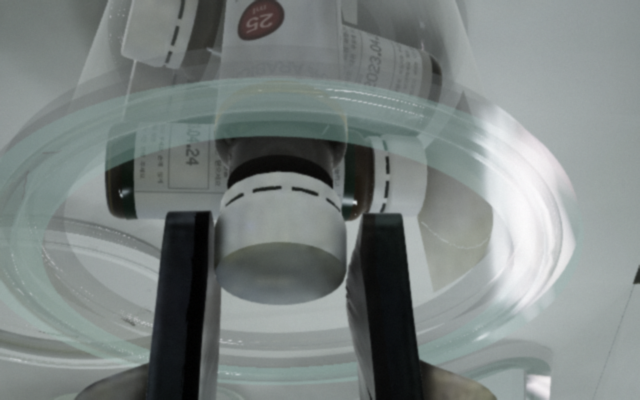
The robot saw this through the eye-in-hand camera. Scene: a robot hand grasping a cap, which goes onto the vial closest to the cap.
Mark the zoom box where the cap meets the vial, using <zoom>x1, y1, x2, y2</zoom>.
<zoom>140, 120, 340, 320</zoom>
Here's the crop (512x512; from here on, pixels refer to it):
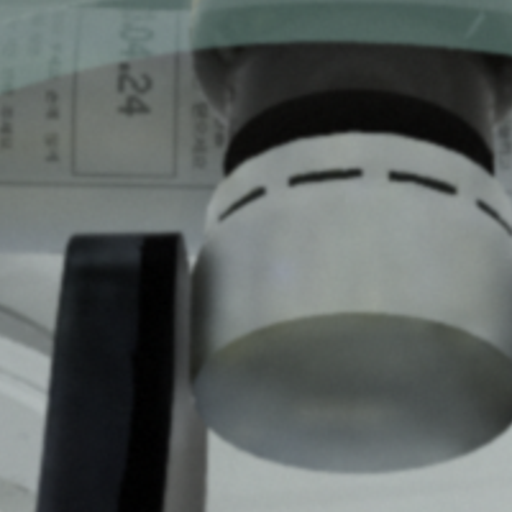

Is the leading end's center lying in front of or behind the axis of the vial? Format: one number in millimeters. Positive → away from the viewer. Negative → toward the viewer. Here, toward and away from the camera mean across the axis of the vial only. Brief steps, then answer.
Leading end at (361, 224), vial at (359, 174)
Gap along the axis ≈ 3.0 mm
Pushed straight on, it lands at (361, 188)
Its miss has a component of 14.0 px away from the viewer
Scale that way ≈ 8.59 px/mm
Offset = 14.0 / 8.59 = 1.6 mm
=> 1.6
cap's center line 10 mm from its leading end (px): (360, 353)
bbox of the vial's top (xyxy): [223, 90, 492, 247]
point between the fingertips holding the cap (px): (360, 298)
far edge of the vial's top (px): (358, 249)
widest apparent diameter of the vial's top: 269 px
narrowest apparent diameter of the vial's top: 157 px
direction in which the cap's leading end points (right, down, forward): [-0.03, -0.82, 0.58]
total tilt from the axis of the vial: 1 degree
